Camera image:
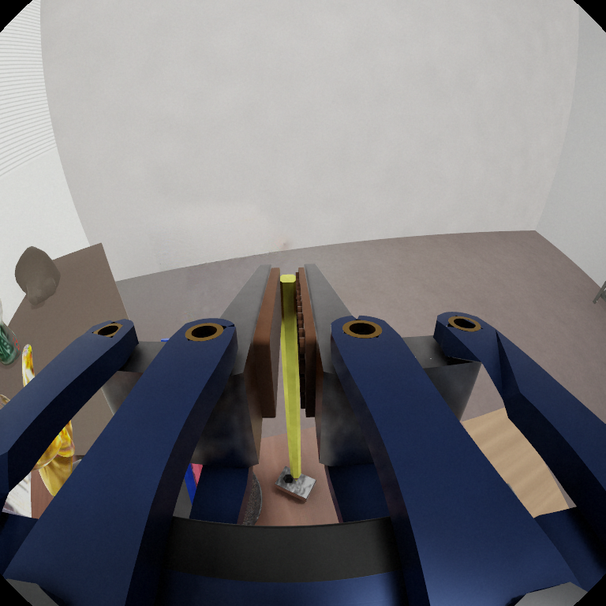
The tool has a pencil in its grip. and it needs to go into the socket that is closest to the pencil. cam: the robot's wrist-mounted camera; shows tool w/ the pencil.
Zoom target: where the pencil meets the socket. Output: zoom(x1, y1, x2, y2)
zoom(230, 430, 330, 530)
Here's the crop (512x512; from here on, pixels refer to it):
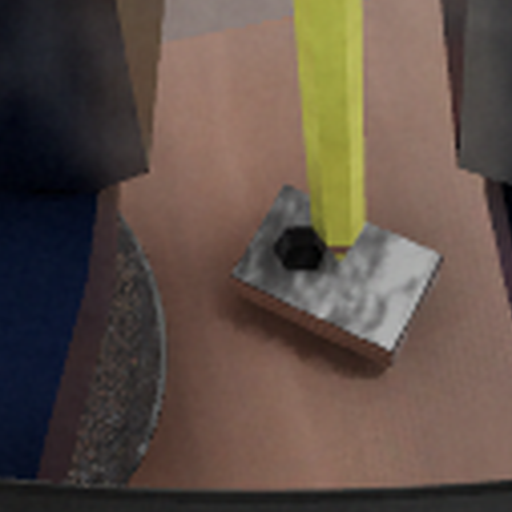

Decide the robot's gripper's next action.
Tilt the pencil's back end 12° down in the image, pivoting on its lower end. Shift the pencil 6 mm left and 2 mm up in the image. Then slide it straight in.
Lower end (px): (340, 256)
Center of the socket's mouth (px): (300, 249)
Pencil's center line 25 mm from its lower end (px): (336, 188)
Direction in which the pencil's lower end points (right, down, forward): [0.00, 0.86, 0.51]
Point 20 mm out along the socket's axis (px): (293, 222)
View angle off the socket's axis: 12°
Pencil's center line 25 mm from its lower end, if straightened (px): (336, 223)
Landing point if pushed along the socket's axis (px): (340, 262)
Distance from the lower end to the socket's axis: 7 mm
